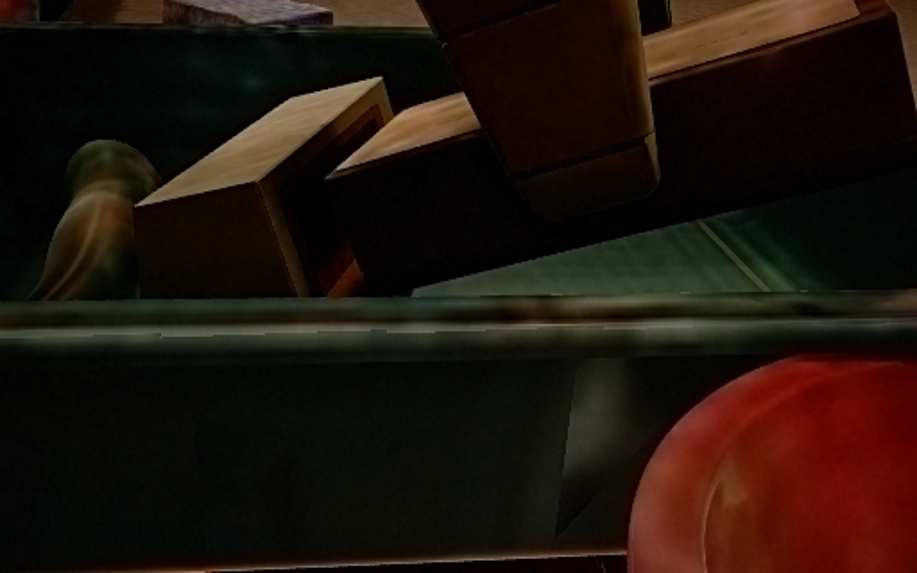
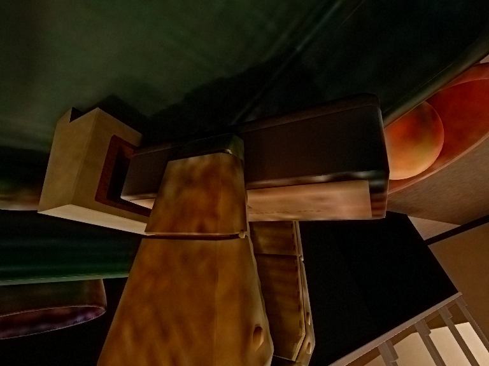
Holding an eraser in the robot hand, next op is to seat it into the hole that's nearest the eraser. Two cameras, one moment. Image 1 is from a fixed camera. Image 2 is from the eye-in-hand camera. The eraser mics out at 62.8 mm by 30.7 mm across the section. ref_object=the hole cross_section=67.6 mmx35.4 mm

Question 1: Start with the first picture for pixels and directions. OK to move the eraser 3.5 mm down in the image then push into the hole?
No. Tilt the eraser's back end 4° down in the image and 3° farther from the camera, pivoting on its leading end. Then make that move, and slide it straight in.
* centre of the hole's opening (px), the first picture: (357, 216)
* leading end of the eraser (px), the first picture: (385, 197)
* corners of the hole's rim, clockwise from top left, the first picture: (289, 195), (374, 116), (410, 232), (337, 336)
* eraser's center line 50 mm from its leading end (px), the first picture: (571, 145)
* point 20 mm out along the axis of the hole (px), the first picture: (430, 202)
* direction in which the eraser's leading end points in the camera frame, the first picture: [-0.91, 0.22, 0.36]
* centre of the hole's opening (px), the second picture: (159, 188)
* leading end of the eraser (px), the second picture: (165, 190)
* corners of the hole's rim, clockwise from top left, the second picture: (120, 142), (194, 182), (190, 224), (105, 199)
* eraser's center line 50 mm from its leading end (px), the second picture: (232, 183)
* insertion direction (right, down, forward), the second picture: [-0.87, 0.18, 0.46]
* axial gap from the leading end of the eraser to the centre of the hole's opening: 8.1 mm
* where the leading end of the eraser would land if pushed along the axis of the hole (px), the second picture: (157, 192)
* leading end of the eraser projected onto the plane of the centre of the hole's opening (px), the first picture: (355, 202)

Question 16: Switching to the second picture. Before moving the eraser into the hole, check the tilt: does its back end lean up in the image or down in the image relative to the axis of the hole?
down

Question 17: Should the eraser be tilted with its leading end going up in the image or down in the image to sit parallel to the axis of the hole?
down
